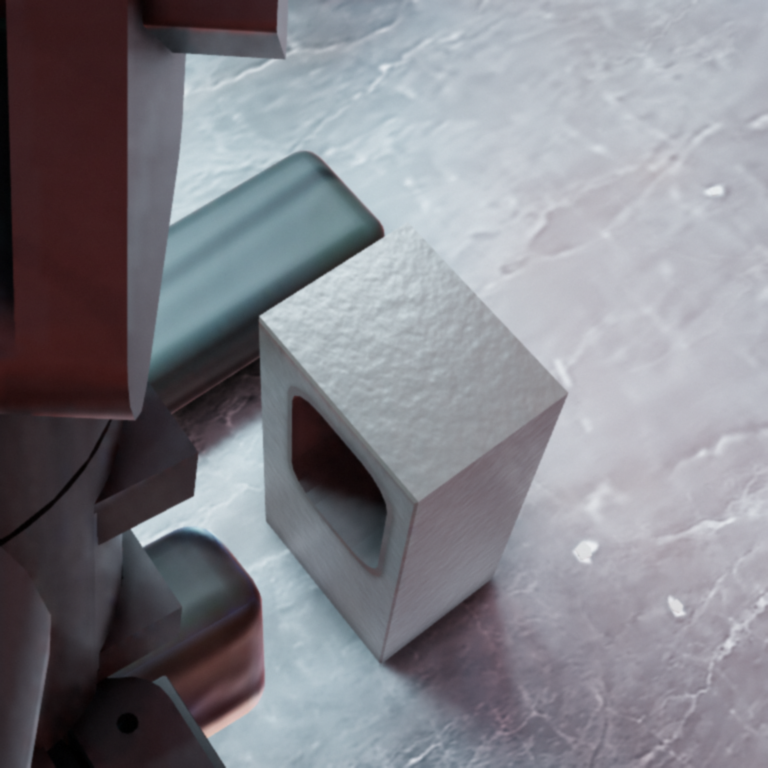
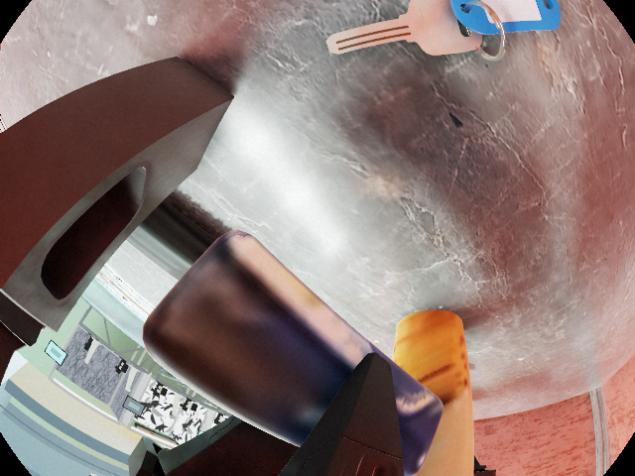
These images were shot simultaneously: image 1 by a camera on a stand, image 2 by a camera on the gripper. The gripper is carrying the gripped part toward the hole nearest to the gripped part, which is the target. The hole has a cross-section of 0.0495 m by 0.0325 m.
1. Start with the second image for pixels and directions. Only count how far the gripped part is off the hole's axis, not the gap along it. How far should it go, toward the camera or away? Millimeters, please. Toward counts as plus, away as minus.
-8 mm

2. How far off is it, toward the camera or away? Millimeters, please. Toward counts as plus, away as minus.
+8 mm

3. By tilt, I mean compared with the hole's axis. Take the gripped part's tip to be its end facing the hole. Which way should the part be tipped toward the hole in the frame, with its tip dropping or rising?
dropping

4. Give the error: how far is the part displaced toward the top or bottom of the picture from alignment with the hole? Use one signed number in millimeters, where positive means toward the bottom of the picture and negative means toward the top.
-5 mm

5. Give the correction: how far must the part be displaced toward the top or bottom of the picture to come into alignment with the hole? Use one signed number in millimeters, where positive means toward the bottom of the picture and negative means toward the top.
+5 mm
